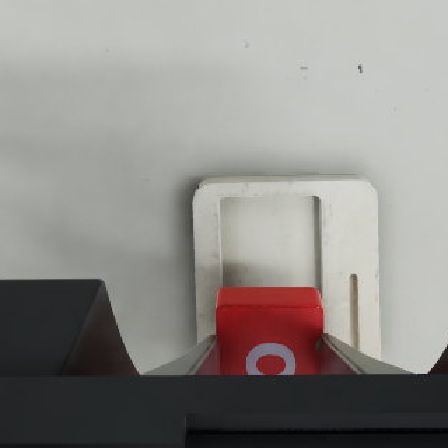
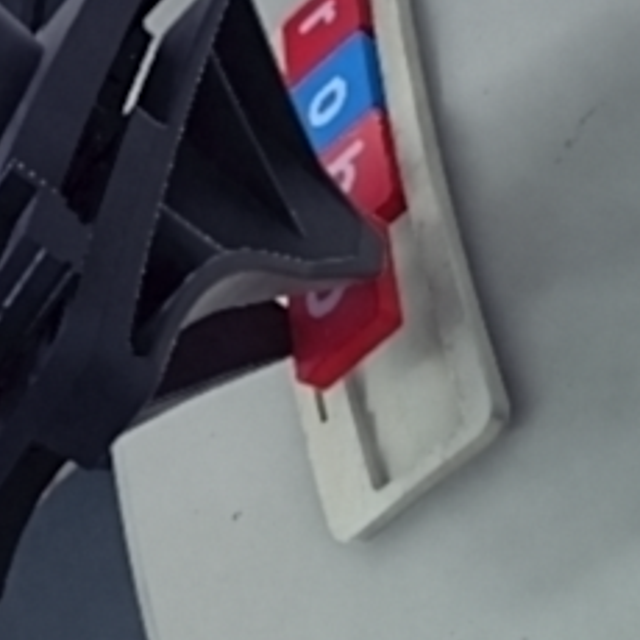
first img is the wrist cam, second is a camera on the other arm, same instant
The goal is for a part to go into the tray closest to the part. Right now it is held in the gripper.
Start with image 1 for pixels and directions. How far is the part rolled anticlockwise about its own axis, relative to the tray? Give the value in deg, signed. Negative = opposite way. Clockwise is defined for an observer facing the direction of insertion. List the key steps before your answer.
Across its leading end, its midline runs from (218,334) to (319,334)
Matched to the tray, that would run from (218,335) to (319,333)
So it's rolled about 1° clockwise
Answer: -1

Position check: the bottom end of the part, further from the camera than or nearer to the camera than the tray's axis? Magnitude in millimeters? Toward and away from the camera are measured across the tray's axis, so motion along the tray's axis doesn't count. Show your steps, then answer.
Image 1: leading end at (268,334), tray at (272,298)
Image 2: leading end at (354,306), tray at (384,337)
Let g be the gap along the axis, d the offset away from image 1's camera, and s the offset to the right in image 1
s ≈ -1.7 mm
In image 1 it looks 10.0 mm out along the axis: 0.48 g + 0.88 d + 0.01 s = 10.0
In image 2 it looks 10.4 mm out along the axis: 0.72 g + 0.5 d + 0.47 s = 10.4
Solving: g = 12.3 mm, d = 4.7 mm
Answer: Further, 4.7 mm

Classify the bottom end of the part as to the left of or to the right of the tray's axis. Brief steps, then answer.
Leading end at (268,334), tray at (272,298)
Gap along the axis ≈ 12.1 mm
Pushed straight in, it lands at (268,312)
Its miss has a component of 5.0 px to the left
Scale that way ≈ 2.98 px/mm
Offset = 5.0 / 2.98 = 1.7 mm
Answer: Left

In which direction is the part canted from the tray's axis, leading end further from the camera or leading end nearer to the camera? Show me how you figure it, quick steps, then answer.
If it were straight, the part would be seen about 32° from end-on
It's seen about 36° from end-on
Its rear end leans 36 - 32 = 4° further from the camera, so its leading end points nearer to the camera
Answer: Nearer
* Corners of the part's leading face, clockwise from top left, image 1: (217,286), (319,286), (319,381), (219,381)
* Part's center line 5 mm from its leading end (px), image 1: (269,345)
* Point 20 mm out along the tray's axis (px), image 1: (274,334)
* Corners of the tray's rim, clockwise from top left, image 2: (319,266), (405,191), (466,421), (374,495)
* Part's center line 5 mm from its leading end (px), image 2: (340,300)
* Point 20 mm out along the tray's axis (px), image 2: (332,319)
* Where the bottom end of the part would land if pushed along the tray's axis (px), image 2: (385,318)
